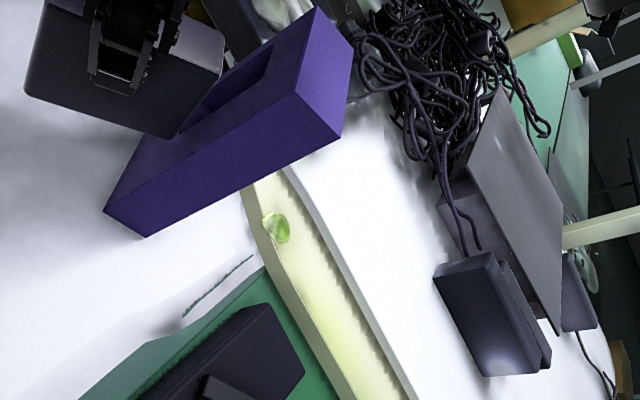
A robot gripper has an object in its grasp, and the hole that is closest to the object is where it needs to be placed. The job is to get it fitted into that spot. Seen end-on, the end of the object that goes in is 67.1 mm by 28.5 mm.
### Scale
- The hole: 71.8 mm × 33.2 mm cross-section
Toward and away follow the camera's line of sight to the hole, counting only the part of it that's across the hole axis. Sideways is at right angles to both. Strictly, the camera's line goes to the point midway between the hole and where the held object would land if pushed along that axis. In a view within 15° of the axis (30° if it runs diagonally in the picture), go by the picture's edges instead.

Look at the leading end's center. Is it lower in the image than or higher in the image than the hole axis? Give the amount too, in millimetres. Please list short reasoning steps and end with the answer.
Leading end at (197, 92), hole at (224, 91)
Gap along the axis ≈ 13.5 mm
Pushed straight in, it lands at (217, 109)
Its miss has a component of 18.3 px down in the image
Scale that way ≈ 1.83 px/mm
Offset = 18.3 / 1.83 = 10.0 mm
So: 10.0 mm lower
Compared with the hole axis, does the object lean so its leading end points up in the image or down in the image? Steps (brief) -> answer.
Leading end at (197, 92)
50 mm back along its center line: (95, 52)
If it were straight, that would be at (114, 19)
The difference has a component of 37.2 px down in the image
At about 2.16 px/mm, that's 37.2 / 2.16 = 17.2 mm
Its back end leans asin(17.2 / 50) = 20° that way, so its leading end points up in the image
So: Up
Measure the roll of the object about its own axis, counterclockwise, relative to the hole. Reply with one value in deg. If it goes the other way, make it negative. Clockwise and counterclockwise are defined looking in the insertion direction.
-3
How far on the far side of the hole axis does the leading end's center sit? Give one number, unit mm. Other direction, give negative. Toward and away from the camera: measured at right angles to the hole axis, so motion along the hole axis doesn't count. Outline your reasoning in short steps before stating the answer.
Leading end at (197, 92), hole at (224, 91)
Gap along the axis ≈ 13.5 mm
Pushed straight in, it lands at (217, 109)
Its miss has a component of 6.9 px towards the camera
Scale that way ≈ 0.53 px/mm
Offset = 6.9 / 0.53 = 13.0 mm
So: -13.0
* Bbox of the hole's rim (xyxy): [176, 41, 275, 137]
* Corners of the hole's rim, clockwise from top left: (193, 101), (275, 41), (262, 78), (176, 137)
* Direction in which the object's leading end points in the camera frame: [0.81, 0.25, 0.53]
